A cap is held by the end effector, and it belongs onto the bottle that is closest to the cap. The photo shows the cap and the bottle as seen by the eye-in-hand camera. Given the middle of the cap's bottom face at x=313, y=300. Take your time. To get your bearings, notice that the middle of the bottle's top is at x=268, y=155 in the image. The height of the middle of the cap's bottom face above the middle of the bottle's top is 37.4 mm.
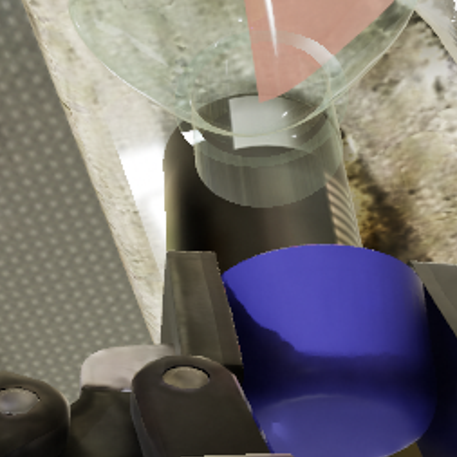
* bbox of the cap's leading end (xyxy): [204, 241, 423, 351]
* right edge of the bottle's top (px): x=343, y=144
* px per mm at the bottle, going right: 5.8
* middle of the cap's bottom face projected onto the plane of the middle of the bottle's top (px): x=284, y=127
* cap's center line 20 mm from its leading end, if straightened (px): x=333, y=419
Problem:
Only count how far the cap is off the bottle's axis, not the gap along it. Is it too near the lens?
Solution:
Yes
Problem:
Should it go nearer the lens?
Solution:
No
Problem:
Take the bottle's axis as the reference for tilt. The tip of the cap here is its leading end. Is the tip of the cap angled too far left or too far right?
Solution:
Too far right
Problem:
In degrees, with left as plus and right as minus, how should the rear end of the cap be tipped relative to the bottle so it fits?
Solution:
-4°
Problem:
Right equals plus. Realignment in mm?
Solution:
-3.4 mm
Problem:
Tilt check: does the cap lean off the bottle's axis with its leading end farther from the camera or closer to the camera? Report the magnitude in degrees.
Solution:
closer, 10°
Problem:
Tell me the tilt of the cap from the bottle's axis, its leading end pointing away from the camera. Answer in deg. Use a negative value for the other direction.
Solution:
-10
